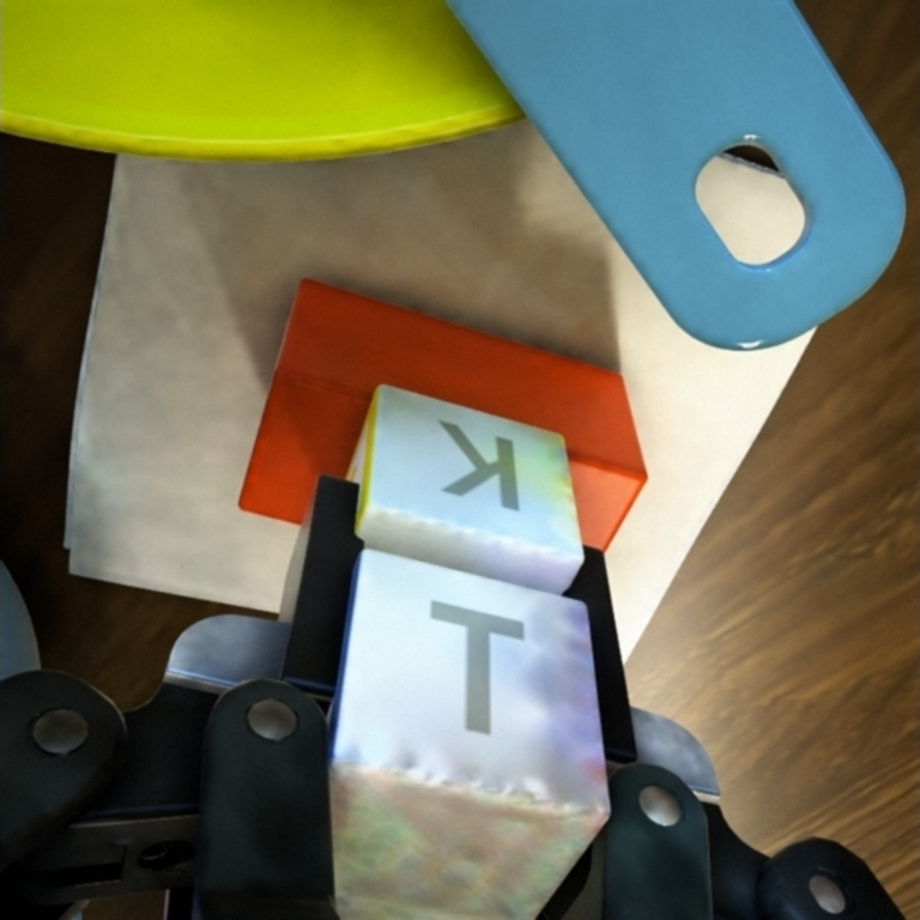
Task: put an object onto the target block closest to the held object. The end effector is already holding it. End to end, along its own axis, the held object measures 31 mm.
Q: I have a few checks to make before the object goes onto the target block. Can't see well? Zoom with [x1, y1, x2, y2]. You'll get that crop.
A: [240, 420, 740, 920]
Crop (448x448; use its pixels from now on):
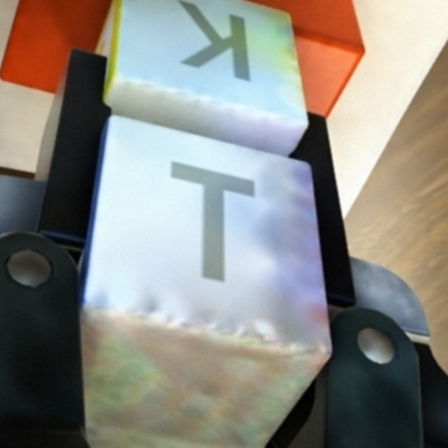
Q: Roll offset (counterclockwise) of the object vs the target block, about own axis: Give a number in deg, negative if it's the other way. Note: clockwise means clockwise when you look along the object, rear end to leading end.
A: 0
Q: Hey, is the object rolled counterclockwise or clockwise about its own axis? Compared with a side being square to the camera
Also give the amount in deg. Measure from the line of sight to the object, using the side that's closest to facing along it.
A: clockwise, 16°
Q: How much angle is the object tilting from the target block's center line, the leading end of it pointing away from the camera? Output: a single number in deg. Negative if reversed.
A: 0
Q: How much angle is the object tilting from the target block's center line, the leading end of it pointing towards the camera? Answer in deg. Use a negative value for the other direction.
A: 0
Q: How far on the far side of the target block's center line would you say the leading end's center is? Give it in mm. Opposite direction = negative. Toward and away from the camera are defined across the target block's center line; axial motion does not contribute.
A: 2
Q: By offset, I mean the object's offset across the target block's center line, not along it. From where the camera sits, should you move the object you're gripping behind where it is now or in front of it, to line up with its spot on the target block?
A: In front
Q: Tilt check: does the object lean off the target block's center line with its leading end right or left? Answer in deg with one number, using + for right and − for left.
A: 1
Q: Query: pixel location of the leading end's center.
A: (180, 205)
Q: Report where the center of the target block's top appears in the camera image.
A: (182, 170)
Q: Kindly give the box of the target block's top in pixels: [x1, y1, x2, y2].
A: [62, 73, 312, 252]
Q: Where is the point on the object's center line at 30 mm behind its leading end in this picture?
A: (173, 393)
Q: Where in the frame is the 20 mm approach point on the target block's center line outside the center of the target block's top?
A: (181, 280)
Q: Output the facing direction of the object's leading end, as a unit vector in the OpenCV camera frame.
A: [0.01, -0.60, 0.80]
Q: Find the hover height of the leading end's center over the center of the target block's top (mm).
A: 5 mm
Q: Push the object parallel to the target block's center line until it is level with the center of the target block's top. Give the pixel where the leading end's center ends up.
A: (180, 181)
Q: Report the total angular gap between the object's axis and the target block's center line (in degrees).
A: 1°
